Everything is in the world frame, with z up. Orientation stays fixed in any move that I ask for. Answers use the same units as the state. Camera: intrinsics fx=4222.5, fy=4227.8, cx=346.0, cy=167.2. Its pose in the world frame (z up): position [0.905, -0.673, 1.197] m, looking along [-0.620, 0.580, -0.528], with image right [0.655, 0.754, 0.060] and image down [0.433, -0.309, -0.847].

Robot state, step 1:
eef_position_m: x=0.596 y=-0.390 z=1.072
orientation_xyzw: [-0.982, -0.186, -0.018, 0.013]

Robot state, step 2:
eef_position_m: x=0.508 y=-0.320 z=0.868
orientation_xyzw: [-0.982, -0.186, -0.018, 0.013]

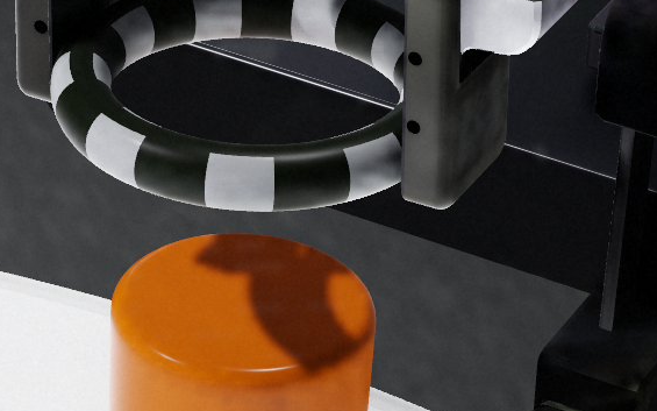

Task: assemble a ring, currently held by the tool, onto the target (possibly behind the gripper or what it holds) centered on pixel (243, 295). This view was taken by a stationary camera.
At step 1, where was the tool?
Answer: x=0.596 y=-0.390 z=1.072

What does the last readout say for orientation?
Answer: [-0.982, -0.186, -0.018, 0.013]

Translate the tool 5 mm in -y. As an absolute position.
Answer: x=0.508 y=-0.325 z=0.868

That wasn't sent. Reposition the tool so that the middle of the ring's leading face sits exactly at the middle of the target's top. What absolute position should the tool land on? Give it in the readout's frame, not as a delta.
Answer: x=0.506 y=-0.319 z=0.835
